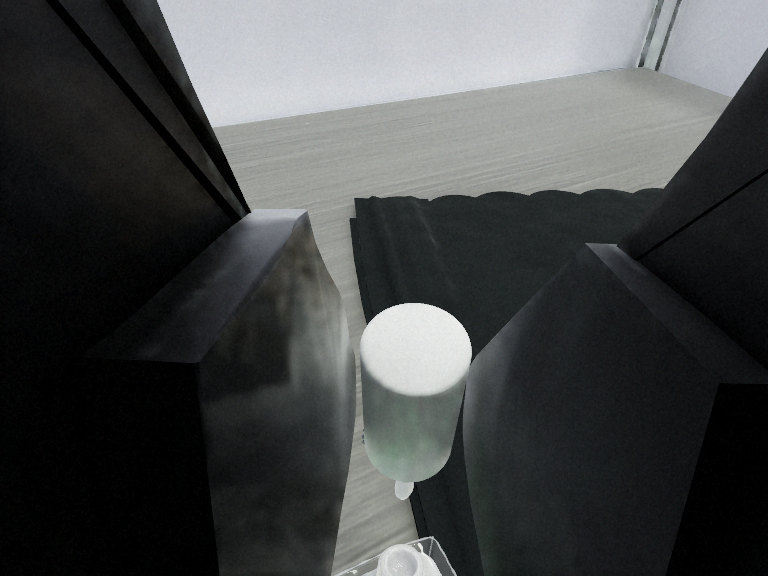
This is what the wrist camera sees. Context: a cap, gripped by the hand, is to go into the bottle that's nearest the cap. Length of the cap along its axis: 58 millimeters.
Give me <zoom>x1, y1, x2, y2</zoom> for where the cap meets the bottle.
<zoom>240, 296, 520, 576</zoom>
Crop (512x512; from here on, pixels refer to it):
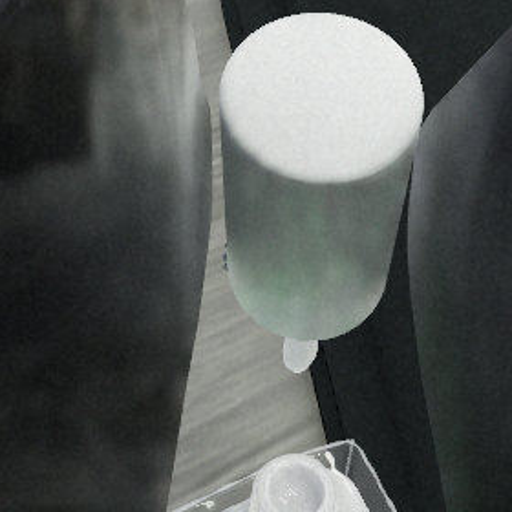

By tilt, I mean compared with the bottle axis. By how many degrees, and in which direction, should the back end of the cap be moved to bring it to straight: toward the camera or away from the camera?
14°, away from the camera

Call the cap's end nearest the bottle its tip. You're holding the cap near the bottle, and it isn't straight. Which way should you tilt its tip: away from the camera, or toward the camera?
toward

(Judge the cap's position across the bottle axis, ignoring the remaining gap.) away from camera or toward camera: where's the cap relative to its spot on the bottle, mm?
away from camera, 1.7 mm

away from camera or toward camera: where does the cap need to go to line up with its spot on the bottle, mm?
toward camera, 1.7 mm

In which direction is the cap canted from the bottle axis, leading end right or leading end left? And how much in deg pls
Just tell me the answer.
Right, 1°

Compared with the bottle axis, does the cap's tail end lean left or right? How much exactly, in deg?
Left, 1°
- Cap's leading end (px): [299, 363]
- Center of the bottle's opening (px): [296, 489]
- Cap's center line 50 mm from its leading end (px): [317, 140]
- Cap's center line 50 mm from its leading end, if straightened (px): [339, 38]
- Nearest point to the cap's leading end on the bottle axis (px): [312, 378]
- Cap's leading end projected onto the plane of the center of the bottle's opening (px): [285, 474]
